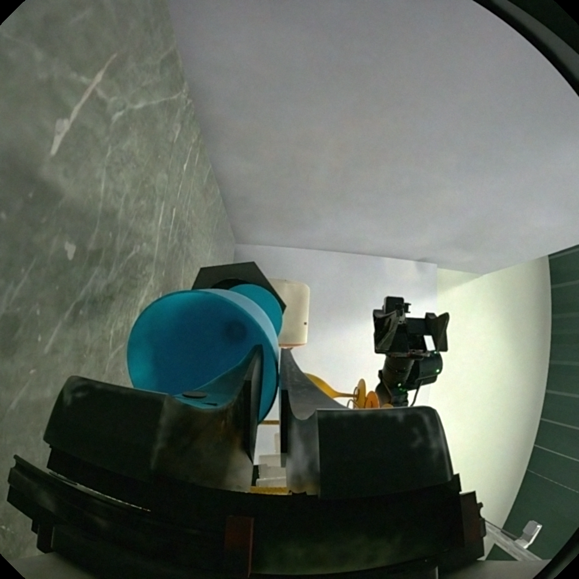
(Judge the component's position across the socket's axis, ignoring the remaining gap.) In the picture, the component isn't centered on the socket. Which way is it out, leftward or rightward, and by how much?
Rightward, 19.2 mm

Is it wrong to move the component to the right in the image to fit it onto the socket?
Yes

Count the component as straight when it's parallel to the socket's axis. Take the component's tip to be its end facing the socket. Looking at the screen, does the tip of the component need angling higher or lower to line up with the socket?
Lower

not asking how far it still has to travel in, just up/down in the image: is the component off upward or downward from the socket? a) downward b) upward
a

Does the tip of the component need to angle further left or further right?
Further left

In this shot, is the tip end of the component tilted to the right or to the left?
It's tilted to the right.

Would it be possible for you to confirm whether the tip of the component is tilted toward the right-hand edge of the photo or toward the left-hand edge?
It is tilted toward the right-hand edge.
